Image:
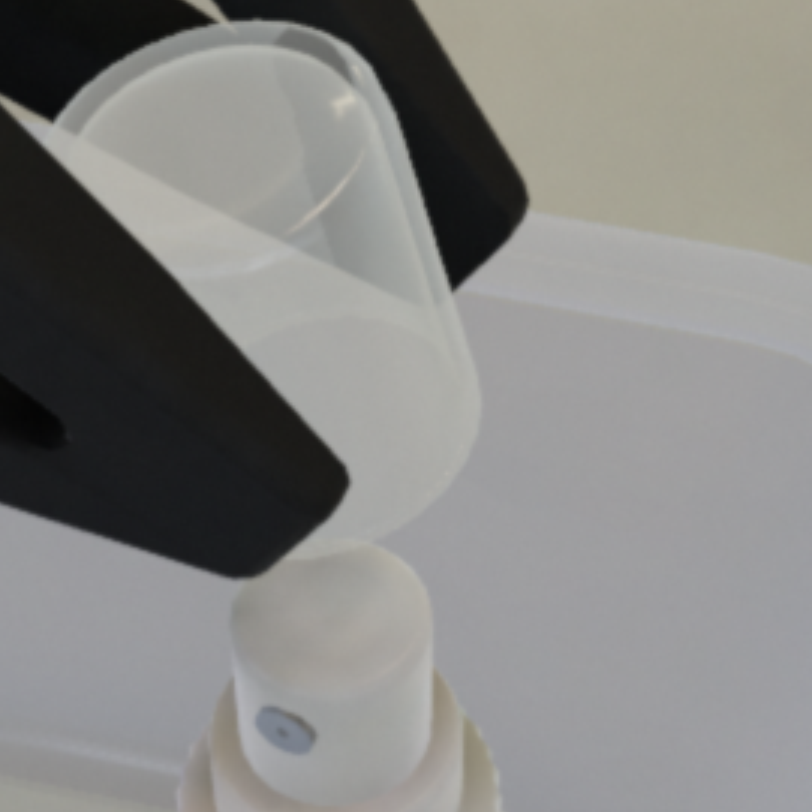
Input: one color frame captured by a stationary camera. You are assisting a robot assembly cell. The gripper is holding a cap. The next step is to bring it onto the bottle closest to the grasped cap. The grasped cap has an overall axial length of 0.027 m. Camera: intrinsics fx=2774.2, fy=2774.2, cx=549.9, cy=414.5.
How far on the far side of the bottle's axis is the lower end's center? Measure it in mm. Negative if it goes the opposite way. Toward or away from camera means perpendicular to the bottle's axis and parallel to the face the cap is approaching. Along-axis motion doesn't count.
+5.3
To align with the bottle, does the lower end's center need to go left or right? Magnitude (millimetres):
right, 0.1 mm
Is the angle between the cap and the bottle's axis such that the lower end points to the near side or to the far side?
near side
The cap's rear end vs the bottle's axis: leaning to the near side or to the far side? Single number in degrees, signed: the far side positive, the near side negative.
+1.8
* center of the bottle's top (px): (330, 610)
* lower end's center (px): (320, 432)
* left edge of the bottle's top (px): (227, 615)
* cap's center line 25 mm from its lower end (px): (215, 158)
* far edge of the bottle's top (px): (326, 530)
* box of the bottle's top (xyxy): [231, 532, 429, 692]
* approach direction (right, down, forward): [-0.03, 0.65, 0.76]
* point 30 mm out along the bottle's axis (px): (316, 308)
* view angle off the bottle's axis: 36.2°
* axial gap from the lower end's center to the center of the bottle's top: 12.4 mm
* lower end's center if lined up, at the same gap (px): (325, 495)
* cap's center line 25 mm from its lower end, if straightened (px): (307, 156)
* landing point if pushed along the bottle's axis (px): (325, 548)
